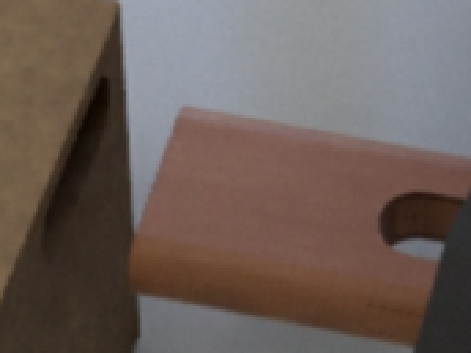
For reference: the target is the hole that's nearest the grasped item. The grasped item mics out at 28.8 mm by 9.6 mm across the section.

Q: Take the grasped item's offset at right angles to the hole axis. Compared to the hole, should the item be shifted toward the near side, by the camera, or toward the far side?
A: Toward the near side, 6.3 mm.

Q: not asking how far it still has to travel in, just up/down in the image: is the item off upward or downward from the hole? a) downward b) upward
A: a
